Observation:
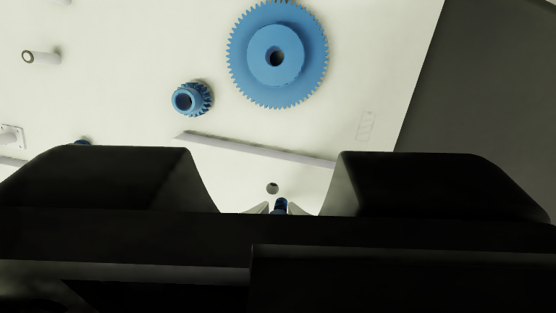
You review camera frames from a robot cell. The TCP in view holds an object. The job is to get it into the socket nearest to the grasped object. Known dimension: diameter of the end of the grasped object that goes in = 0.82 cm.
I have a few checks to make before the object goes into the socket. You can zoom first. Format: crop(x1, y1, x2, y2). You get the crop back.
crop(240, 140, 340, 240)
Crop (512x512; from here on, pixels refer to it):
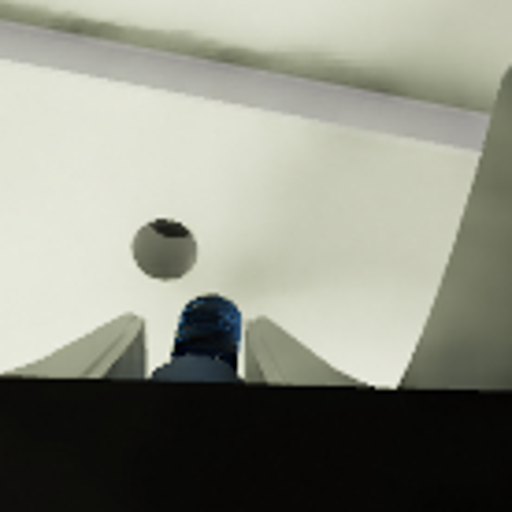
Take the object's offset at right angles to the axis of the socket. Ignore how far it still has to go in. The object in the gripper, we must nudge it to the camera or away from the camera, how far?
To the camera, 4 mm.
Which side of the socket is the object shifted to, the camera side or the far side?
The far side, 4 mm.
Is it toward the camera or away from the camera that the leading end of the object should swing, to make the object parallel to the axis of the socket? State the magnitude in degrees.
0 degrees
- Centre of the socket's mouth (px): (164, 250)
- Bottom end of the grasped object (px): (211, 320)
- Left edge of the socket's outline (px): (132, 244)
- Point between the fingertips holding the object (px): (190, 344)
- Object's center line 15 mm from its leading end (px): (200, 380)
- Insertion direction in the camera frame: [0.08, -0.30, 0.95]
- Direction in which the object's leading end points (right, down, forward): [0.10, -0.29, 0.95]
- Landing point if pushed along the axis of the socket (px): (215, 289)
